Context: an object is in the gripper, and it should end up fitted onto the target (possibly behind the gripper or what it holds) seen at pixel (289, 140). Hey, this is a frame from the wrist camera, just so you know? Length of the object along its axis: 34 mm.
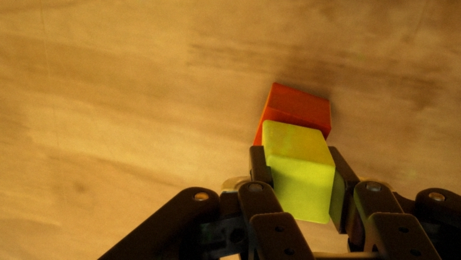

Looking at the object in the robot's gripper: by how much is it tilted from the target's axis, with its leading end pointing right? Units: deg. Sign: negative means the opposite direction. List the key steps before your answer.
Leading end at (290, 150)
30 mm back along its center line: (298, 186)
If it were straight, that would be at (285, 187)
The difference has a component of 12.8 px right
At about 2.45 px/mm, that's 12.8 / 2.45 = 5.2 mm
Its rear end leans asin(5.2 / 30) = 10° that way, so its leading end points left
Final answer: -10
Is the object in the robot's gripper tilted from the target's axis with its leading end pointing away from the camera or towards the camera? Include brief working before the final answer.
Leading end at (290, 150)
30 mm back along its center line: (298, 186)
If it were straight, that would be at (285, 187)
The difference has a component of 3.1 px towards the camera
At about 1.95 px/mm, that's 3.1 / 1.95 = 1.6 mm
Its rear end leans asin(1.6 / 30) = 3° that way, so its leading end points away from the camera
Final answer: away
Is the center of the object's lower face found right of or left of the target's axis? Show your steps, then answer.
Leading end at (290, 150), target at (289, 140)
Gap along the axis ≈ 5.0 mm
Pushed straight on, it lands at (290, 145)
Its miss has a component of 2.0 px right
Scale that way ≈ 2.04 px/mm
Offset = 2.0 / 2.04 = 1.0 mm
Final answer: right
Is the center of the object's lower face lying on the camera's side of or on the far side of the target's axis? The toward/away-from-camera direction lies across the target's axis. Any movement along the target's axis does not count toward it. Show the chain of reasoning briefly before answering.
Leading end at (290, 150), target at (289, 140)
Gap along the axis ≈ 5.0 mm
Pushed straight on, it lands at (290, 145)
Its miss has a component of 4.6 px away from the camera
Scale that way ≈ 1.75 px/mm
Offset = 4.6 / 1.75 = 2.6 mm
Final answer: far side
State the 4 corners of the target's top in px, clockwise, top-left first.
(266, 105), (332, 127), (310, 173), (249, 152)
